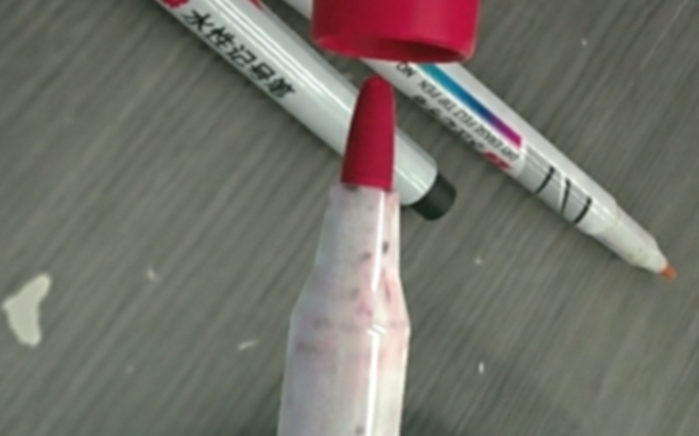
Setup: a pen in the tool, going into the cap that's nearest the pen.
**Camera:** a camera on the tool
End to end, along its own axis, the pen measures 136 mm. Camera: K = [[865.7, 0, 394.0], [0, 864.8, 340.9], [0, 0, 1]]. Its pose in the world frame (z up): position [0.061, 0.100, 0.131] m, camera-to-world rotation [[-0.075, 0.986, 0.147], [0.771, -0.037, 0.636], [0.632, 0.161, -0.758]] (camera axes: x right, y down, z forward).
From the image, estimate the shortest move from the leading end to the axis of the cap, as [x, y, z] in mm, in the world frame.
[0.0, 1.7, -1.1]
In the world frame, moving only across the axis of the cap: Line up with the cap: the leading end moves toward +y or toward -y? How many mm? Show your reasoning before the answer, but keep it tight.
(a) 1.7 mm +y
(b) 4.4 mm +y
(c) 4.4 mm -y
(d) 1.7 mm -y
Move to the right ≈ 0.7 mm, along [0.02, 0.79, 0.61]
Move further from the camera ≈ 1.9 mm, along [-0.03, 0.61, -0.79]
y: 0.7 × 0.79 + 1.9 × 0.61 = 1.7 mm
=> a
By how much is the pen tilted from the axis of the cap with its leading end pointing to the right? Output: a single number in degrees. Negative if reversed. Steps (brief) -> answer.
Leading end at (378, 76)
20 mm back along its center line: (344, 378)
If it were straight, that would be at (350, 378)
The difference has a component of 6.3 px to the left
At about 14.68 px/mm, that's 6.3 / 14.68 = 0.4 mm
Its tail end leans asin(0.4 / 20) = 1° that way, so its leading end points to the right
=> +1
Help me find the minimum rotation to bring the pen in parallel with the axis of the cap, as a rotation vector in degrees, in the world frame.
[0, -1, 1]
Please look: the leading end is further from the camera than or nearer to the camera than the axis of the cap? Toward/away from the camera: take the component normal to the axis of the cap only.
Nearer
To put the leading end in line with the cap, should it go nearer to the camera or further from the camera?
Further
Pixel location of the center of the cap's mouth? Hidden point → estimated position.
(391, 50)
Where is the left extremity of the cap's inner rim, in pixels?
(322, 43)
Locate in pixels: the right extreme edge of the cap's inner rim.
(459, 57)
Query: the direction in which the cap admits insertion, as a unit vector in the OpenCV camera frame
[0.10, -0.98, -0.17]
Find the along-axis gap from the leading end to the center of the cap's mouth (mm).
1.9
